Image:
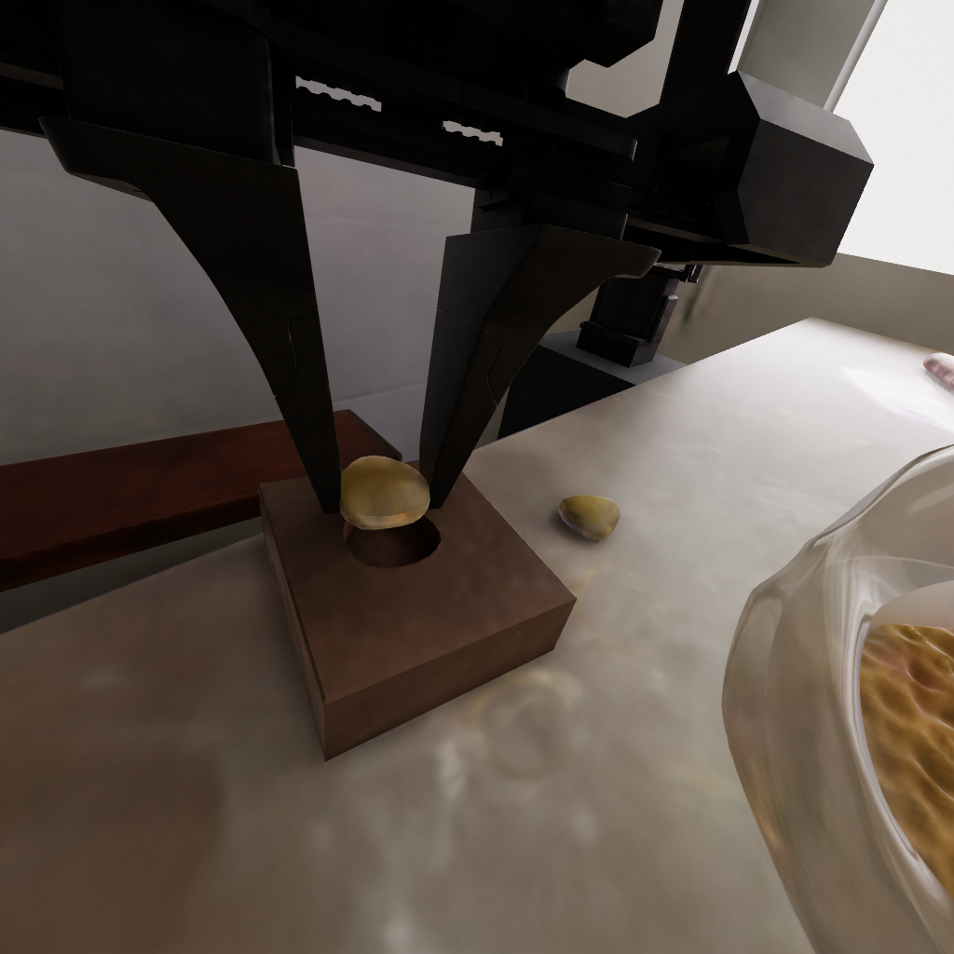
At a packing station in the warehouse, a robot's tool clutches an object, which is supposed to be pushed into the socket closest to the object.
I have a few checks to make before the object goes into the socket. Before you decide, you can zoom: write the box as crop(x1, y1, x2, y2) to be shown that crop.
crop(280, 410, 480, 610)
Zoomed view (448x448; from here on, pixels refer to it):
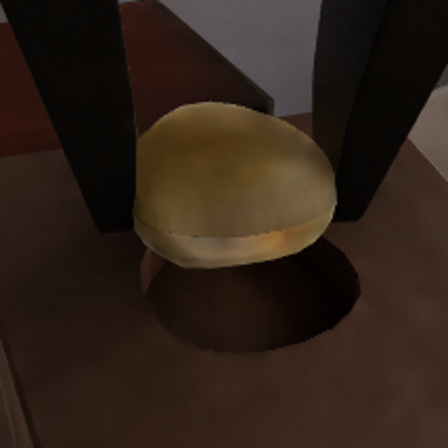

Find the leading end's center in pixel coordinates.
x=219, y=217

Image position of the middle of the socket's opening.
x=244, y=266

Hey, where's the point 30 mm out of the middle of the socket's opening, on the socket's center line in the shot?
x=263, y=61

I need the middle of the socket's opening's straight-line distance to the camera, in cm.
12.5 cm

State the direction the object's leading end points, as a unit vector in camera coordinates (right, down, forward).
[-0.13, 0.90, 0.42]

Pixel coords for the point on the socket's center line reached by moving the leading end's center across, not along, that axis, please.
x=248, y=226

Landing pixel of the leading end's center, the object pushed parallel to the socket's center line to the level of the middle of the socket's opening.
x=216, y=257

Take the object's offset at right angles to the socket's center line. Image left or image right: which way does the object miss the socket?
Image left

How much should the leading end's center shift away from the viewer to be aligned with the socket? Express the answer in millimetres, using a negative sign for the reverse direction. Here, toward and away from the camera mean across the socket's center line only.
-1.5

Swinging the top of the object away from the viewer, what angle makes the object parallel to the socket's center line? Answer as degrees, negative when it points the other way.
-9

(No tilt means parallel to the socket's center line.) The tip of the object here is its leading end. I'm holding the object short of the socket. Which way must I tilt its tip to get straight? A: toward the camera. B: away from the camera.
B
